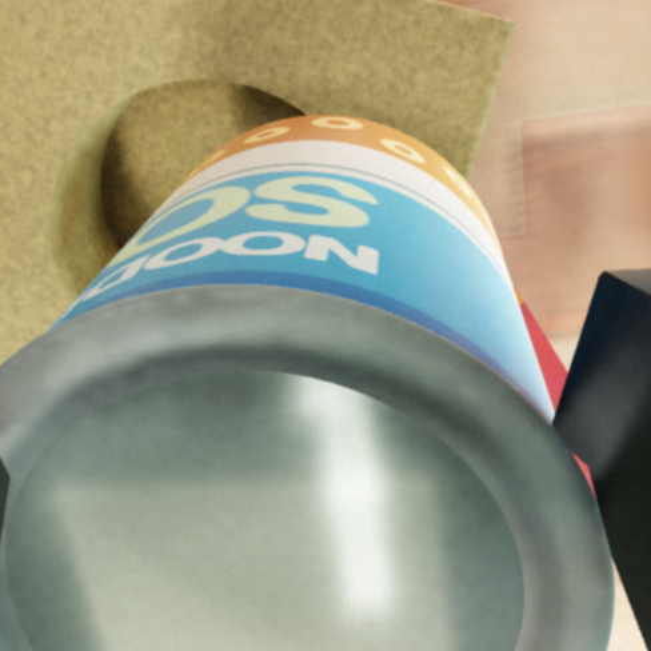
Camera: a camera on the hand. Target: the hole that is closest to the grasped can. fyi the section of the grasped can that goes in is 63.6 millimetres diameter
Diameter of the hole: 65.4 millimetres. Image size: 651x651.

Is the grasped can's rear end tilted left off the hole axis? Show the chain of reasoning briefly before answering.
Leading end at (326, 291)
50 mm back along its center line: (294, 438)
If it were straight, that would be at (321, 432)
The difference has a component of 24.0 px left
At about 7.82 px/mm, that's 24.0 / 7.82 = 3.1 mm
Its rear end leans asin(3.1 / 50) = 4° that way, so its leading end points right
Final answer: yes
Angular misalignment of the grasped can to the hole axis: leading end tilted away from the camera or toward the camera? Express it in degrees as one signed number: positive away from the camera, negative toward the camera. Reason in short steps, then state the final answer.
If it were straight, the grasped can would be seen about 21° from end-on
It's seen about 23° from end-on
Its rear end leans 23 - 21 = 2° away from the camera, so its leading end points toward the camera
Final answer: -2
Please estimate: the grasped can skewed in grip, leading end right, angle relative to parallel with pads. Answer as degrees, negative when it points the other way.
10
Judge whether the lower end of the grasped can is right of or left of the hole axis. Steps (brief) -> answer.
Leading end at (326, 291), hole at (211, 244)
Gap along the axis ≈ 20.2 mm
Pushed straight in, it lands at (327, 255)
Its miss has a component of 115.4 px right
Scale that way ≈ 4.92 px/mm
Offset = 115.4 / 4.92 = 23.5 mm
Final answer: right
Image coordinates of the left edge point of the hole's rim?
(50, 206)
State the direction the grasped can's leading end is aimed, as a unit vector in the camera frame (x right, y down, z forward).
[0.08, -0.40, 0.91]
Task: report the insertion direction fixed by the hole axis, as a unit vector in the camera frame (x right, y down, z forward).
[0.01, -0.38, 0.93]
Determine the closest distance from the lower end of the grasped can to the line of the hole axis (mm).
23.7 mm
